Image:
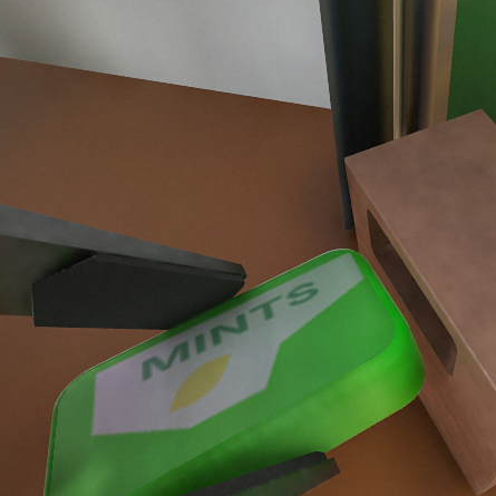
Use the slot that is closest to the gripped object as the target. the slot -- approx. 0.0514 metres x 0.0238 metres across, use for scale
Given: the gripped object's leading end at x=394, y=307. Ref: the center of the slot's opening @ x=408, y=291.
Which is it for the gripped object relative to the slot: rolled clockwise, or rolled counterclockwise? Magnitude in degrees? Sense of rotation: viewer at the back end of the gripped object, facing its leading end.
counterclockwise, 19 degrees
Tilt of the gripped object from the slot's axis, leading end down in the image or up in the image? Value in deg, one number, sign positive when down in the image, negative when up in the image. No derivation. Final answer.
-2
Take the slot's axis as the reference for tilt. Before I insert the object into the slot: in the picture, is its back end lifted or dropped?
Dropped
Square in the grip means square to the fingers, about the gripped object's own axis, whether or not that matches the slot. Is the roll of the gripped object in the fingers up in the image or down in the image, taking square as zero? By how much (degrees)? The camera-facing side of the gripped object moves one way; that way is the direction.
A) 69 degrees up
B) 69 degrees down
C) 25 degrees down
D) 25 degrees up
D
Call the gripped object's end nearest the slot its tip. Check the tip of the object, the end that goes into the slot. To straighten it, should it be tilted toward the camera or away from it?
Away from it
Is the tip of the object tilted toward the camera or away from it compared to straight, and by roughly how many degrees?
Toward the camera, 7°
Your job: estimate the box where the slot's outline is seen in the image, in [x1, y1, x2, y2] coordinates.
[365, 204, 458, 379]
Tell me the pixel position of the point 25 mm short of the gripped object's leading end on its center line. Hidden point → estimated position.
x=312, y=351
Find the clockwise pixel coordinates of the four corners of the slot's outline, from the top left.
x=365, y=204, x=458, y=347, x=451, y=379, x=371, y=250
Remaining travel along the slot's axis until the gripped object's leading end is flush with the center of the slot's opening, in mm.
6 mm
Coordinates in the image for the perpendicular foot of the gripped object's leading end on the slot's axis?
x=389, y=301
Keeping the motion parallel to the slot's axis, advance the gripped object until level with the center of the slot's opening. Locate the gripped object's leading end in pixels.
x=413, y=297
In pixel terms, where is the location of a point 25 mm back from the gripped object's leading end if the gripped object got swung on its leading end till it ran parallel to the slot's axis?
x=310, y=348
